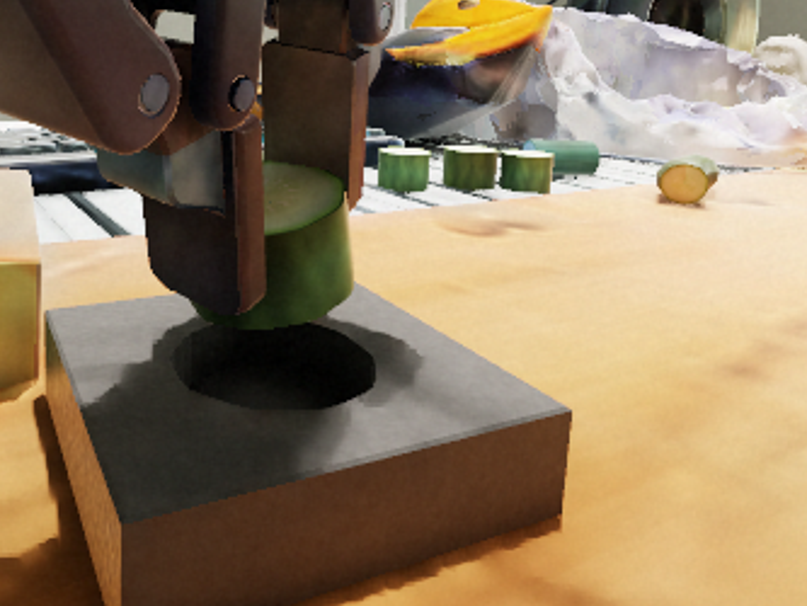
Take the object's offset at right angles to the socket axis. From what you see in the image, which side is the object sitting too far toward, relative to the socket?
The left
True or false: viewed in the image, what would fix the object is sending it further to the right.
True
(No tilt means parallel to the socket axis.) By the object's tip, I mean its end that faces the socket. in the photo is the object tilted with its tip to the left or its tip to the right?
right
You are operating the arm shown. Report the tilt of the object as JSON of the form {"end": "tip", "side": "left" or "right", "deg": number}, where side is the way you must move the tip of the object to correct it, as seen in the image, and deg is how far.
{"end": "tip", "side": "left", "deg": 9}
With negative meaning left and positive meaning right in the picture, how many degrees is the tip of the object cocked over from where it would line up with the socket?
9°
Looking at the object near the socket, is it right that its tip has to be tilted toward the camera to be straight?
Yes
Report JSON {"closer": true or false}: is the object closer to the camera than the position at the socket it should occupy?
{"closer": false}
